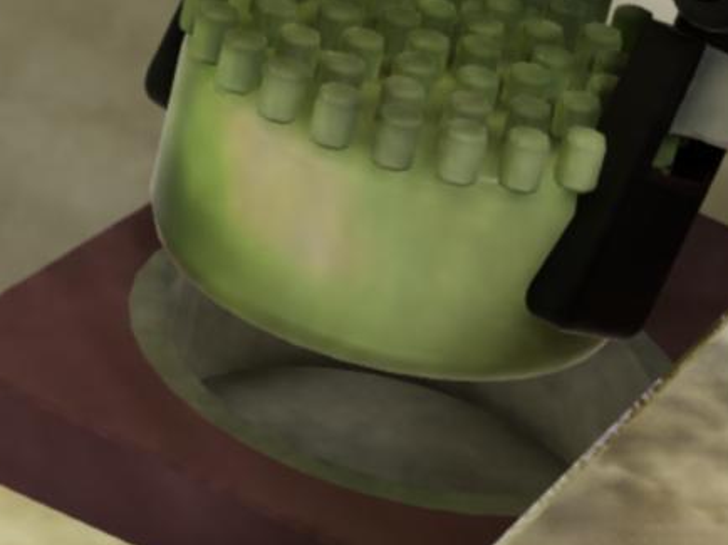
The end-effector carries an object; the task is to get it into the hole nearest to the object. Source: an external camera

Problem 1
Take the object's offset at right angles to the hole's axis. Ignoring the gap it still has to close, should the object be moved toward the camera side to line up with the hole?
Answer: Yes

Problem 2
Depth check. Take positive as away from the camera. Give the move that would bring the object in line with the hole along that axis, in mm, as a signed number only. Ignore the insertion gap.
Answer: -2

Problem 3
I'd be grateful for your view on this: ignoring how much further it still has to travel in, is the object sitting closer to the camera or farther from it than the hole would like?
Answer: farther

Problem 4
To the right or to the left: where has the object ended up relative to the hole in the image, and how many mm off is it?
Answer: To the left, 6 mm

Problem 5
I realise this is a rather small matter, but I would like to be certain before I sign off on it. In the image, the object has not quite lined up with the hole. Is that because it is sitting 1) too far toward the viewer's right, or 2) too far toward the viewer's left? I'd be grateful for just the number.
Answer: 2

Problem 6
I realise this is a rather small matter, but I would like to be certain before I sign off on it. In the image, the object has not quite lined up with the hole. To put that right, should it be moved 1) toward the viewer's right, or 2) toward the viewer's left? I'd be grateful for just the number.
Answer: 1
